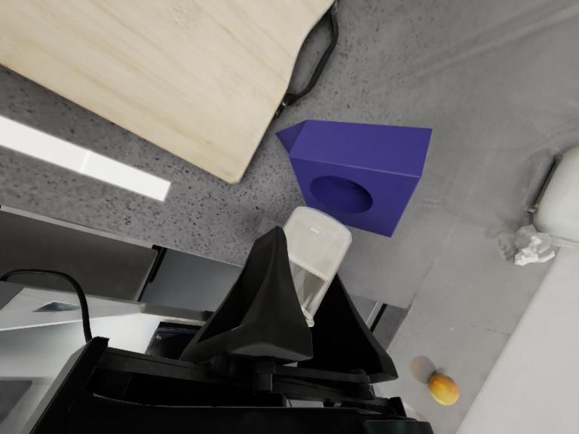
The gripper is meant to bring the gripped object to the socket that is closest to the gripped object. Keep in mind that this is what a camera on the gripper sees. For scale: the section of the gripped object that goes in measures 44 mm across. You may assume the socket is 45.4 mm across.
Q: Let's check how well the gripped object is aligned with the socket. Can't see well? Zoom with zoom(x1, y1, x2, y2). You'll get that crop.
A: zoom(230, 120, 400, 290)
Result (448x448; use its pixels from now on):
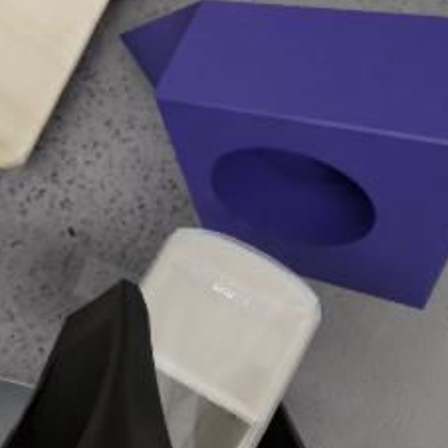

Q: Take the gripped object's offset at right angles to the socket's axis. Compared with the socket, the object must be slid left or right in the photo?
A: Right

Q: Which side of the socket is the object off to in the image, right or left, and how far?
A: Left, 3 mm

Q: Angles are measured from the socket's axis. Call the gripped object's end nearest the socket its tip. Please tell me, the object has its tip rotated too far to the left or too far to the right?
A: Too far to the right.

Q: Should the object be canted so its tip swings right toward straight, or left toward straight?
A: Left

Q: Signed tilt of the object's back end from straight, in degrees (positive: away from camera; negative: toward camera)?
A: +7°

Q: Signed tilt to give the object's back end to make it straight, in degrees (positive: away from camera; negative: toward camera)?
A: -7°
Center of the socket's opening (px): (287, 201)
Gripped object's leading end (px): (248, 266)
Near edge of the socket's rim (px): (307, 155)
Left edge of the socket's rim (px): (209, 173)
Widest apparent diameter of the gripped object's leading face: 158 px
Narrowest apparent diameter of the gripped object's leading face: 41 px
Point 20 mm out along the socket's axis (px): (263, 265)
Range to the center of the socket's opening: 14.8 cm
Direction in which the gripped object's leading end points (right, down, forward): [0.50, -0.84, 0.19]
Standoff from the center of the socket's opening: 21 mm
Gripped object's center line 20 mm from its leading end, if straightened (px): (221, 336)
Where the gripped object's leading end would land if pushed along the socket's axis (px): (275, 198)
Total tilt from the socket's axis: 10 degrees
